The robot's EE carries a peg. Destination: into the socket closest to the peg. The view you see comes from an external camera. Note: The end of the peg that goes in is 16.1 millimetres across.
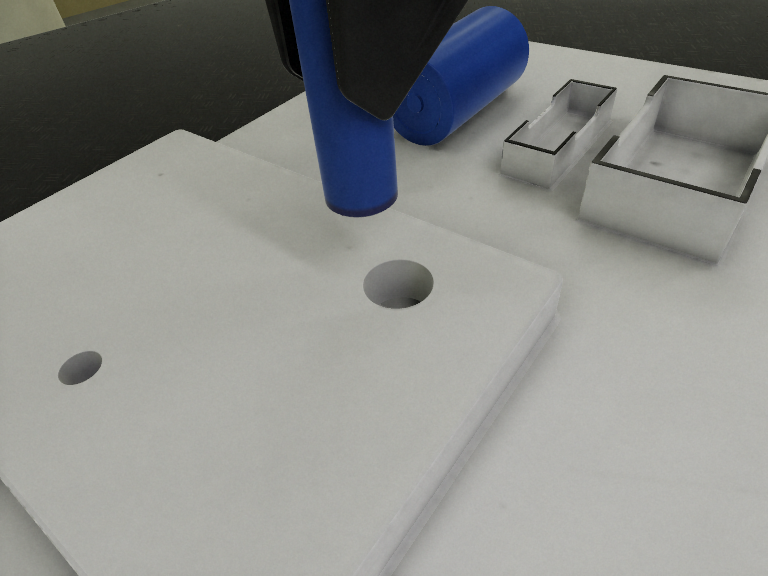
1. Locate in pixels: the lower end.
(361, 197)
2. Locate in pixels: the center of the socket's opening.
(398, 282)
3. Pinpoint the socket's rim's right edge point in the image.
(433, 279)
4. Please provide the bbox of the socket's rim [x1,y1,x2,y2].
[363, 259, 433, 307]
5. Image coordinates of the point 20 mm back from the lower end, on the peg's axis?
(351, 109)
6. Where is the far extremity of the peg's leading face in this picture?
(360, 178)
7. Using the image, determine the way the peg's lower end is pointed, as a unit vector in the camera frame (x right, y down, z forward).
[0.07, 0.73, 0.68]
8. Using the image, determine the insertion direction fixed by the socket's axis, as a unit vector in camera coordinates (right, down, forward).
[0.08, 0.71, 0.70]
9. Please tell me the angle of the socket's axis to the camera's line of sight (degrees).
46°
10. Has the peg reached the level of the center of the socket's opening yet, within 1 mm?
no
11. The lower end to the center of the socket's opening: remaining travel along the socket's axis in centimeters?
2.2 cm
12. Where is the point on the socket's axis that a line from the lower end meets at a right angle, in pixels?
(392, 208)
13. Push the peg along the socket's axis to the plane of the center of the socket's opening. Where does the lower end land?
(371, 270)
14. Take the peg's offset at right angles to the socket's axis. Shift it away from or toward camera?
Toward
